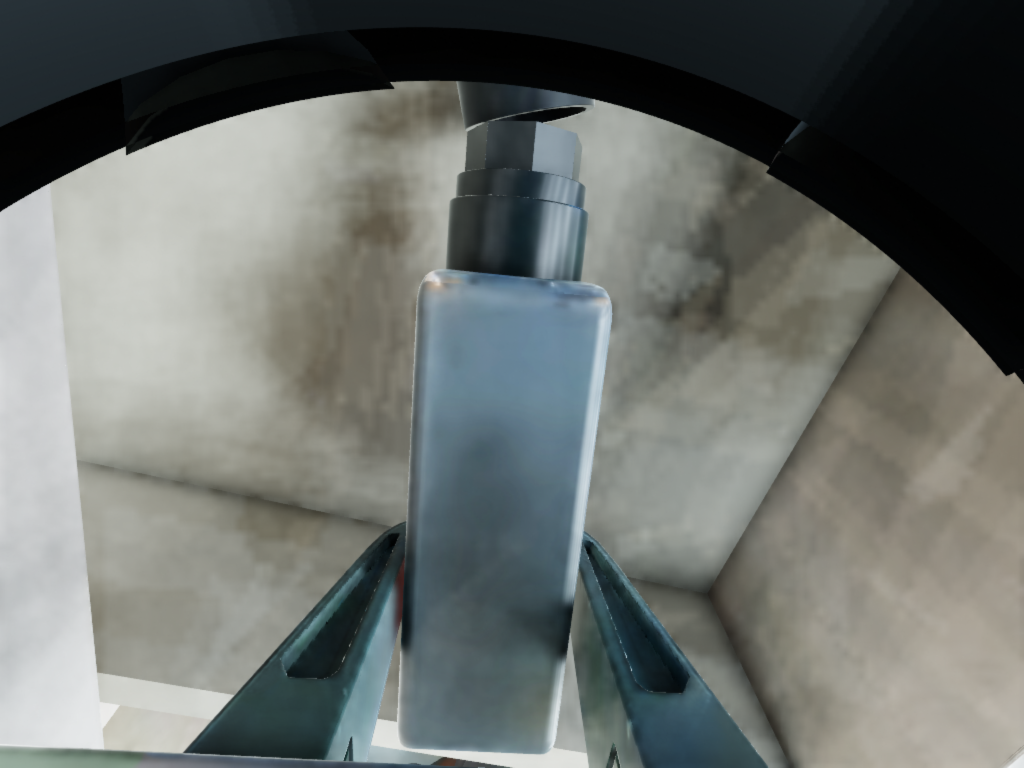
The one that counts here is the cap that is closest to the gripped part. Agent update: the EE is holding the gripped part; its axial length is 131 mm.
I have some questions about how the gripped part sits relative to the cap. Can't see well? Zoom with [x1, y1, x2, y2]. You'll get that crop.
[280, 0, 810, 530]
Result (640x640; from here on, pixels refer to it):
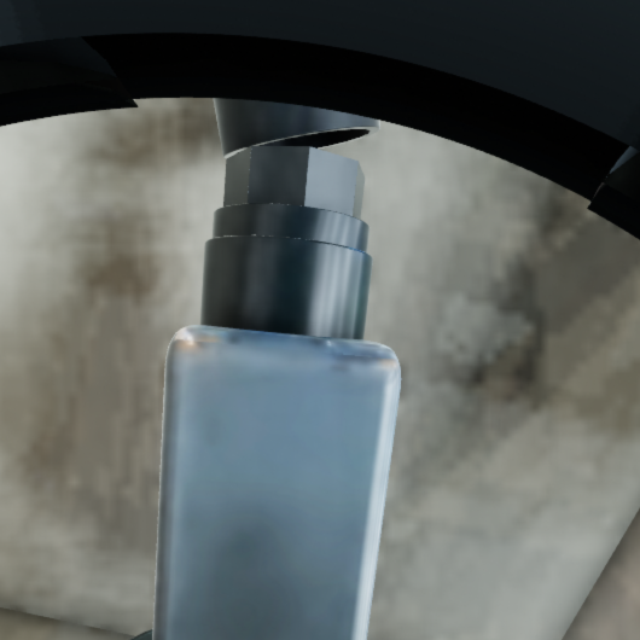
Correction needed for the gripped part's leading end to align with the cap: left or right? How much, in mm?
1.3 mm right
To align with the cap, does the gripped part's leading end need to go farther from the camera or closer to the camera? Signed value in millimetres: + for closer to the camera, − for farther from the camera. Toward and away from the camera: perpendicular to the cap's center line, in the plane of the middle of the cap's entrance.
-11.0
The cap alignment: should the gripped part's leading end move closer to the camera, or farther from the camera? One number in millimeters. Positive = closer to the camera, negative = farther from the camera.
-11.0
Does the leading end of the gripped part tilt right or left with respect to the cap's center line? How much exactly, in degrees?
13.4 deg right
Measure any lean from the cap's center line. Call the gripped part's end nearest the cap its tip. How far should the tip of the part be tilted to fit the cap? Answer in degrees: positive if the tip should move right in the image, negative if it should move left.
-13.4°
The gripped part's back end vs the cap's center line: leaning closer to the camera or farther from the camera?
Closer
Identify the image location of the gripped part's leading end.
[296, 168]
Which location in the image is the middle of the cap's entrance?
[301, 144]
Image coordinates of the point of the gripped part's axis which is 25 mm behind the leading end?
[284, 312]
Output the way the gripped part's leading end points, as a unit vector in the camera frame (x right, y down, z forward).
[0.09, -0.97, -0.22]
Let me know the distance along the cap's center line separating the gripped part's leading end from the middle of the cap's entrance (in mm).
4.7
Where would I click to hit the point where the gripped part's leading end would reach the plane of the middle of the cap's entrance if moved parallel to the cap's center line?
[293, 139]
